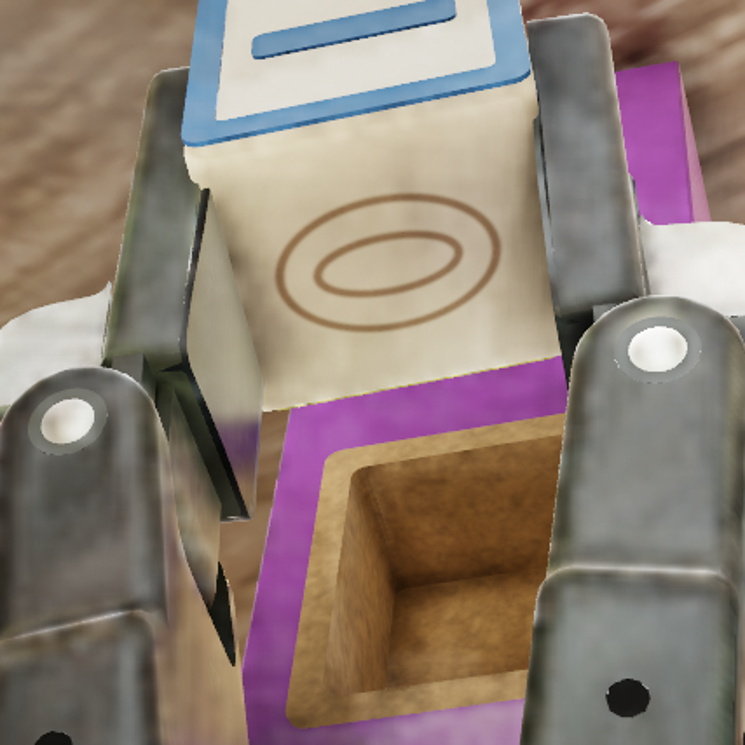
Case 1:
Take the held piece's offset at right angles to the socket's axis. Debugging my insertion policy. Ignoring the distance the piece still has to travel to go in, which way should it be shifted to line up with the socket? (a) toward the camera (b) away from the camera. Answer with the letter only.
a
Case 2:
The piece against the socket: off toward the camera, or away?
away
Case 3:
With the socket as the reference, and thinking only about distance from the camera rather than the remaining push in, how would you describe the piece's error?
Further from the camera than the target
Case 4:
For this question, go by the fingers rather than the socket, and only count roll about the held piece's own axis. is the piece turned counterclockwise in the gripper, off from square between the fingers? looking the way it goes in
yes
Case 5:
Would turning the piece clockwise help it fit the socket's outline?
Yes.
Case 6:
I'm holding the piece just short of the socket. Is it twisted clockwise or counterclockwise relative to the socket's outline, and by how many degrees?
Counterclockwise, 6 degrees.
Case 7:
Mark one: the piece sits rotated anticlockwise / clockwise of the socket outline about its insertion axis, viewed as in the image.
anticlockwise
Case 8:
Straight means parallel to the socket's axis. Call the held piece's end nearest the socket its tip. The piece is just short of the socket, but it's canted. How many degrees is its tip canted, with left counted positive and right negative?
+3°
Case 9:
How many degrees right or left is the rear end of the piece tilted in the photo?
3° right.
